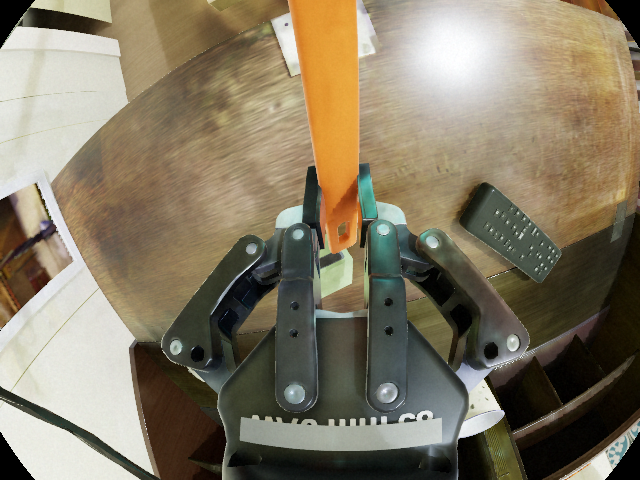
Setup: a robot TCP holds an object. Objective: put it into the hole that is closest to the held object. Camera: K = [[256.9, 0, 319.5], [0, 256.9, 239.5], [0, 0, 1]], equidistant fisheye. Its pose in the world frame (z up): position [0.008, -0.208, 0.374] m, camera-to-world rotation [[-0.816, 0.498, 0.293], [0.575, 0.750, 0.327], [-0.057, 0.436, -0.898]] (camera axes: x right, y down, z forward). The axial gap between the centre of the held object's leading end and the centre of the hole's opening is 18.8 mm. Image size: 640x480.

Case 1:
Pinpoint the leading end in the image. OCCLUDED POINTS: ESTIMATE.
(342, 246)
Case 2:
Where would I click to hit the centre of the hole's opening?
(327, 260)
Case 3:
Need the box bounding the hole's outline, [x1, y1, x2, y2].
[312, 250, 342, 270]
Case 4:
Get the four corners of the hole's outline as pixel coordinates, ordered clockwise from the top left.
(312, 262), (337, 250), (342, 258), (317, 270)
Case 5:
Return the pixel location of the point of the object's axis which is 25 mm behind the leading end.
(341, 231)
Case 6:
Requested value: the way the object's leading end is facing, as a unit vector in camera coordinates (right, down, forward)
[0.11, 0.42, 0.90]
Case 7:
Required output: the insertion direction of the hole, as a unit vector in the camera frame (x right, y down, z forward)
[0.09, 0.55, 0.83]
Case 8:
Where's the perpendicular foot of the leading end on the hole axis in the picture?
(325, 247)
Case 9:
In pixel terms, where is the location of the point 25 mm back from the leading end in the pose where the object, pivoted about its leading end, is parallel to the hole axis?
(342, 226)
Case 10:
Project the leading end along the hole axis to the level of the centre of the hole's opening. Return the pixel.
(343, 259)
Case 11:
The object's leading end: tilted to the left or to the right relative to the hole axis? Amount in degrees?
1.3° right
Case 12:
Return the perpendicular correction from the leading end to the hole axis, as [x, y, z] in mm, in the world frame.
[10.8, -6.2, 0.4]
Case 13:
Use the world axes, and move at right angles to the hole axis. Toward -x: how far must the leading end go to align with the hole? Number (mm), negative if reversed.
-10.8
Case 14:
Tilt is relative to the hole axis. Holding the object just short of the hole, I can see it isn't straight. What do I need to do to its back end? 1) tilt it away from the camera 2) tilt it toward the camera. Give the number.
1
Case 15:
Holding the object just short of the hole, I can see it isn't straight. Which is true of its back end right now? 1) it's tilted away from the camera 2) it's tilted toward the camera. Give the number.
2
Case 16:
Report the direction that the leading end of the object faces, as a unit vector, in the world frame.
[0.39, 0.67, -0.63]
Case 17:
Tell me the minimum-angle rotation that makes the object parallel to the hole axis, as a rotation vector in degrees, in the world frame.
[7, -5, -1]
